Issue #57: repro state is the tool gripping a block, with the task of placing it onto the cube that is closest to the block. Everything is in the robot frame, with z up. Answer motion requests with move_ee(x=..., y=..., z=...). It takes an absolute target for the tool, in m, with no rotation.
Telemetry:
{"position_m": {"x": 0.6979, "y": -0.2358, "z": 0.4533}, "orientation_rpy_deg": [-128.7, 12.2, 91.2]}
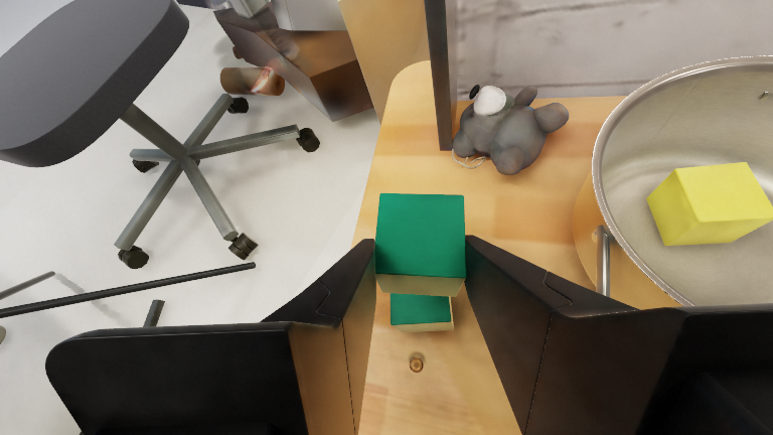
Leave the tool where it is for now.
move_ee(x=0.6979, y=-0.2358, z=0.4533)
